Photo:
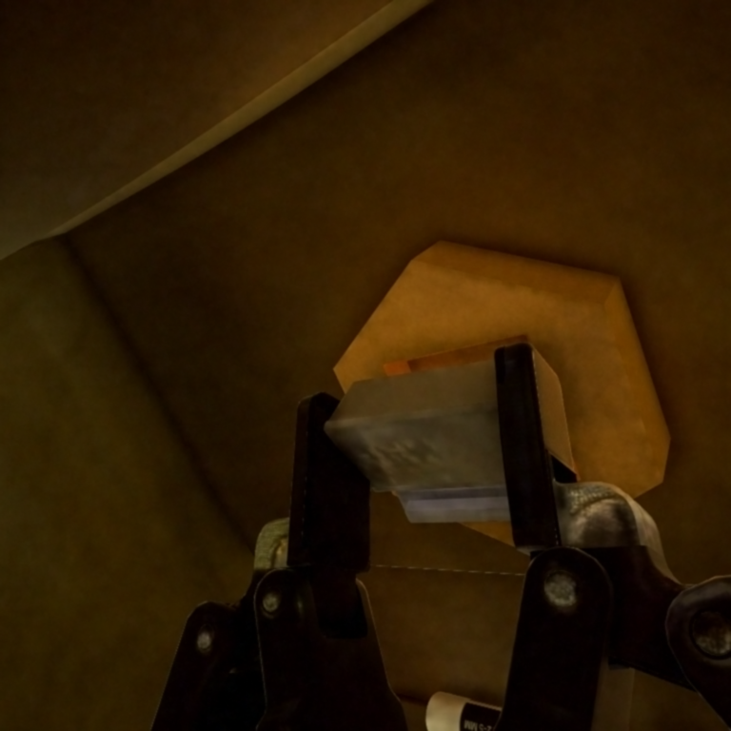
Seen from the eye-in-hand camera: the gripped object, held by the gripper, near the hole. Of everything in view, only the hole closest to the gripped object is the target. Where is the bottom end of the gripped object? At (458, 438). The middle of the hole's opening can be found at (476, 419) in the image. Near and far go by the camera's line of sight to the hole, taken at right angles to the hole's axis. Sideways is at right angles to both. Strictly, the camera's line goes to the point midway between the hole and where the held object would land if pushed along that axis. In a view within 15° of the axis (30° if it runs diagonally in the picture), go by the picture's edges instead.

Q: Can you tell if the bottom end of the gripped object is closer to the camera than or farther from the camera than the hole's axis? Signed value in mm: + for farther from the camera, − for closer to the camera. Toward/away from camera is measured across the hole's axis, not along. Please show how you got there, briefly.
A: Leading end at (458, 438), hole at (476, 419)
Gap along the axis ≈ 16.8 mm
Pushed straight in, it lands at (482, 404)
Its miss has a component of 15.6 px closer to the camera
Scale that way ≈ 2.91 px/mm
Offset = 15.6 / 2.91 = 5.4 mm
Answer: -5.4
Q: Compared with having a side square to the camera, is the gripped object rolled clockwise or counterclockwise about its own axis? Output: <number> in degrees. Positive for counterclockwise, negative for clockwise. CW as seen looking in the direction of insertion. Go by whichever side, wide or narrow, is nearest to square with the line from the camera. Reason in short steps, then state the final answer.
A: Across its leading end, its midline runs from (382, 445) to (547, 430)
Square to the camera, that would run from (377, 410) to (545, 467)
So it's rolled about 31° counterclockwise
Answer: 31
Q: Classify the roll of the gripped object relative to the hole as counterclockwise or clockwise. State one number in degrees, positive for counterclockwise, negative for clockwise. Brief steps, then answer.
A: Across its leading end, its midline runs from (382, 445) to (547, 430)
Matched to the hole, that would run from (385, 452) to (544, 421)
So it's rolled about 6° clockwise
Answer: -6
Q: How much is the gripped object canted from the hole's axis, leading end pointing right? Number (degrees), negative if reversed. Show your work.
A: Leading end at (458, 438)
10 mm back along its center line: (450, 465)
If it were straight, that would be at (442, 461)
The difference has a component of 8.5 px right
At about 4.38 px/mm, that's 8.5 / 4.38 = 1.9 mm
Its back end leans asin(1.9 / 10) = 11° that way, so its leading end points left
Answer: -11
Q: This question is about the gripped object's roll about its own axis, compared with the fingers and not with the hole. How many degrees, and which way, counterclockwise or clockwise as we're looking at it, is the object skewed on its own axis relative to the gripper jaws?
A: 6 degrees clockwise
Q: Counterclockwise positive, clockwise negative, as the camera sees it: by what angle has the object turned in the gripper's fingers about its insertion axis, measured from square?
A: -6°
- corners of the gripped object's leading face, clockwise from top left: (352, 380), (524, 352), (567, 497), (408, 503)
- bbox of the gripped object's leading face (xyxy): [352, 352, 567, 503]
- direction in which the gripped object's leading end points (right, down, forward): [0.33, -0.53, 0.78]
